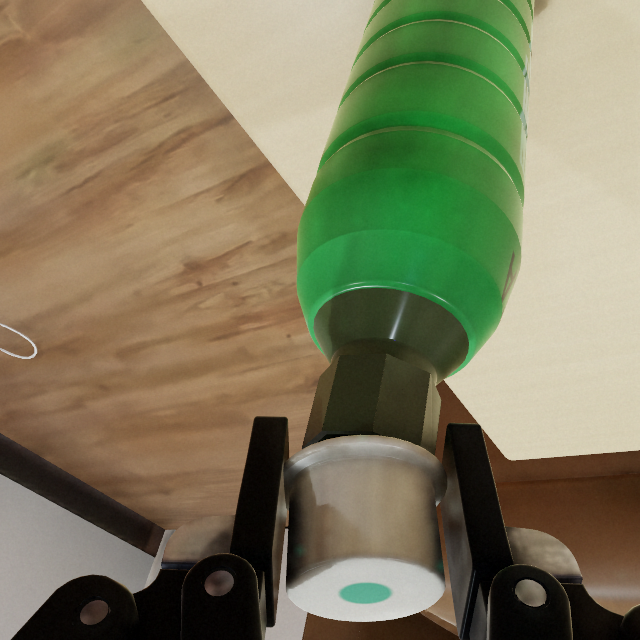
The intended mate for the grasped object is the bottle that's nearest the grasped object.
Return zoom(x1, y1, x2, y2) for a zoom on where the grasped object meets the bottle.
zoom(190, 360, 470, 640)
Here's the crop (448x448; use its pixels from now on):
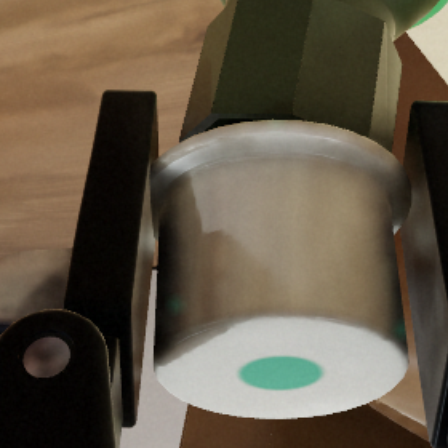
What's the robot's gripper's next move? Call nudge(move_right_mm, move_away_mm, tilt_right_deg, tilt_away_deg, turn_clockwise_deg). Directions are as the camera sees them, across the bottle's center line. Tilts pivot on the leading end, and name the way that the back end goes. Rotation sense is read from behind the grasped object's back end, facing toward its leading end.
nudge(0.3, 4.1, -12, 8, 0)
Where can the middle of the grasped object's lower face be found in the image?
(273, 195)
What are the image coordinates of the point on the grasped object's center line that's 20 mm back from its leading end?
(280, 344)
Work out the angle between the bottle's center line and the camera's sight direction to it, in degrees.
65 deg
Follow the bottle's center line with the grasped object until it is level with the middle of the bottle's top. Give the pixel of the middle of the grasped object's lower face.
(282, 149)
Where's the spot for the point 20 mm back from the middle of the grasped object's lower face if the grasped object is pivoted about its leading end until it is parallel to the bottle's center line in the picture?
(244, 348)
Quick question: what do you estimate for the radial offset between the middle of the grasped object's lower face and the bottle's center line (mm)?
4 mm
